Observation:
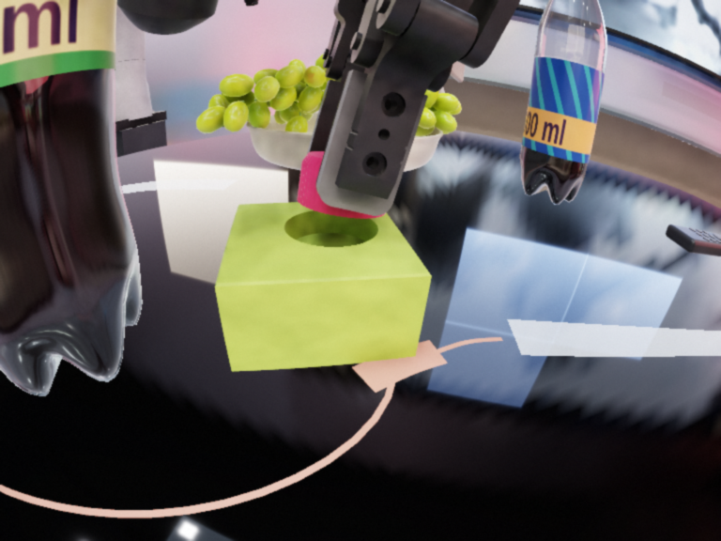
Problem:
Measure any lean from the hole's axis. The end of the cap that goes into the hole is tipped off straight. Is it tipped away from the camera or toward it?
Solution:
toward
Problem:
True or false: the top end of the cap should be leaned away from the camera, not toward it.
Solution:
False
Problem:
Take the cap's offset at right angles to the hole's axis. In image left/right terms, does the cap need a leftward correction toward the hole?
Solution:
Yes
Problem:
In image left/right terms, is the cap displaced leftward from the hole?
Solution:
No
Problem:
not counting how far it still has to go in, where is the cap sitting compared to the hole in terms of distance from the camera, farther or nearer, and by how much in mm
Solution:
farther, 3.8 mm
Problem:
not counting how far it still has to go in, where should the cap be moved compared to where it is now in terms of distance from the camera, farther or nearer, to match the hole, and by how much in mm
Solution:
nearer, 3.8 mm
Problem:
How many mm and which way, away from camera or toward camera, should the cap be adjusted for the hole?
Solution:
3.8 mm toward the camera.
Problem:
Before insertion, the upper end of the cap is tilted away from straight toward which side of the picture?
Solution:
Right
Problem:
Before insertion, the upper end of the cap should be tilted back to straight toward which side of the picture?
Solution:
Left
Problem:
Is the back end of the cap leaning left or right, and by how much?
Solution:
Right, 6°
